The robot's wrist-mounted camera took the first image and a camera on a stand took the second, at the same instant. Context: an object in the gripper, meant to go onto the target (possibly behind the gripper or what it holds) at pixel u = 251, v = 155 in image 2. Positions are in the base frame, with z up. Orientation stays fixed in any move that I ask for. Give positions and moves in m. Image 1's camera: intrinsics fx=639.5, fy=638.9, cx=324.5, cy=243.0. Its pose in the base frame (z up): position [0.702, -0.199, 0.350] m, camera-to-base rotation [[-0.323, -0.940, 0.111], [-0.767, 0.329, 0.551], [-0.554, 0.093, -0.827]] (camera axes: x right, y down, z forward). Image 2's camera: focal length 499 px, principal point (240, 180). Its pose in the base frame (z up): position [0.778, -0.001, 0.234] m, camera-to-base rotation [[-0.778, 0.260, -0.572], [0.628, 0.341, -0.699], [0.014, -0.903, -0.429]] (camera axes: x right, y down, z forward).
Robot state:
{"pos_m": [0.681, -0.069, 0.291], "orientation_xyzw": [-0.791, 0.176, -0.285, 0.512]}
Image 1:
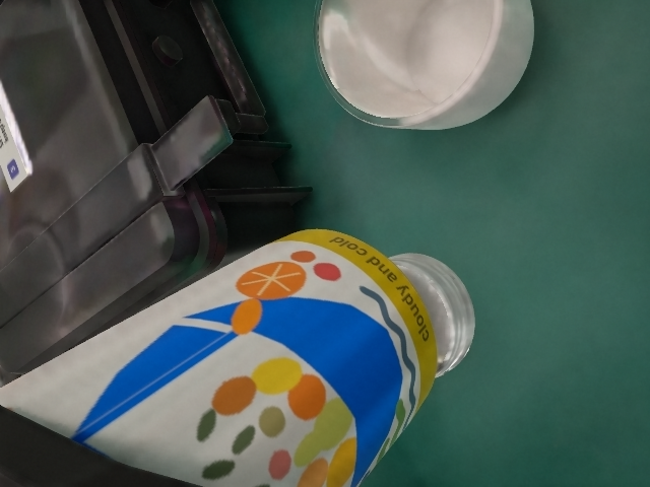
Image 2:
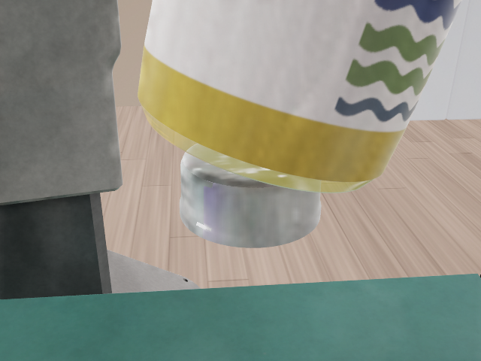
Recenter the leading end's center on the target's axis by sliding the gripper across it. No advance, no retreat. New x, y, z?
[0.676, -0.078, 0.291]
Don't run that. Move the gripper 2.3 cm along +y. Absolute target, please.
[0.681, -0.046, 0.291]
